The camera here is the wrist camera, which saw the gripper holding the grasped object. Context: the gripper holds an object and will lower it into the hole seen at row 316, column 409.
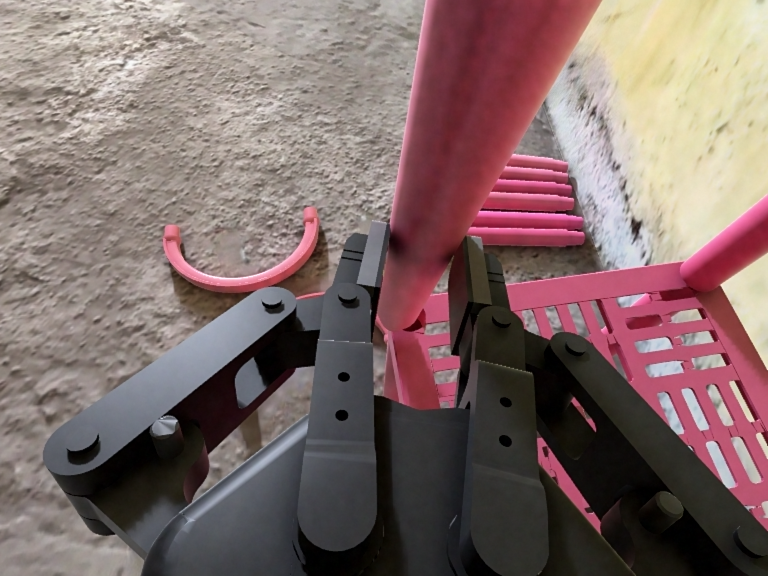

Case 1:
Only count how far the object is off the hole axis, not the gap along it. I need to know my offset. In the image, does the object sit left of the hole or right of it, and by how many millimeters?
Left of it, 9.1 mm

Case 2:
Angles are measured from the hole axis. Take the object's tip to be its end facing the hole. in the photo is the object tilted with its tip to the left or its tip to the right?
left

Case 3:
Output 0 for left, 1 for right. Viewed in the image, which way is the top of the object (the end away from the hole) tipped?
1

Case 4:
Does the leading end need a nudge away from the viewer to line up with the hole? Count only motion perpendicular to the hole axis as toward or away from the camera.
yes

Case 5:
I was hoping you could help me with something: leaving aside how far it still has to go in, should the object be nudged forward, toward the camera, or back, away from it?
back
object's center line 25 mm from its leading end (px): [397, 308]
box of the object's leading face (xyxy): [380, 303, 408, 331]

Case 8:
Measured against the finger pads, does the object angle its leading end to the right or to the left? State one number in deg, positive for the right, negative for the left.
0
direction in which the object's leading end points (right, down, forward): [-0.05, 0.28, 0.96]
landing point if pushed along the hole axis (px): [394, 320]

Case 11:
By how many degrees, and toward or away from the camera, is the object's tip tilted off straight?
10 degrees, away from the camera.
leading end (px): [394, 317]
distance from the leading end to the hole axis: 10.1 mm
